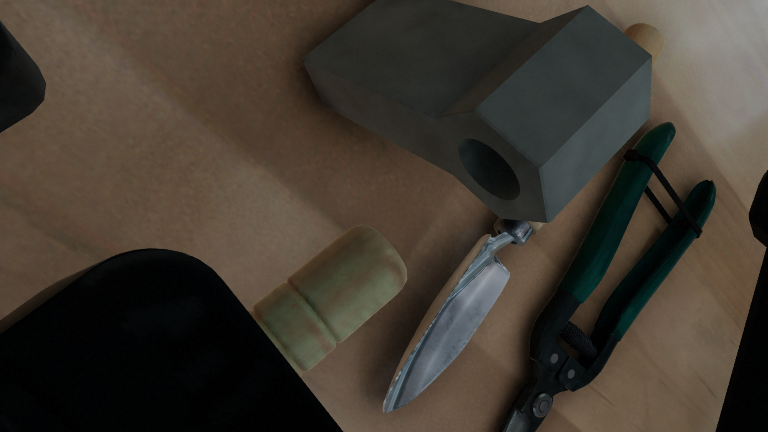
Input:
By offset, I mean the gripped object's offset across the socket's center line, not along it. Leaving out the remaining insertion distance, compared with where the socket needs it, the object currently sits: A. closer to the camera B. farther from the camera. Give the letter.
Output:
A
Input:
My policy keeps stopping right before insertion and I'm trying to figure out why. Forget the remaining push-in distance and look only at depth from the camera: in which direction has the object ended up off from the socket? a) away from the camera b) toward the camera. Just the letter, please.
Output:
b
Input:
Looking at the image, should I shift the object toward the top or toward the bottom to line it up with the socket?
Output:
Shift it toward the bottom of the image.
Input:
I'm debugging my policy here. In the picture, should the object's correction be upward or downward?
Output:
Downward
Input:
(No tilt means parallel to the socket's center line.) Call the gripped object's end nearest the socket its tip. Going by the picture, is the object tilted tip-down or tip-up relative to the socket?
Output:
tip-down
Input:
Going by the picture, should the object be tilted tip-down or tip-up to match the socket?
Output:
tip-up
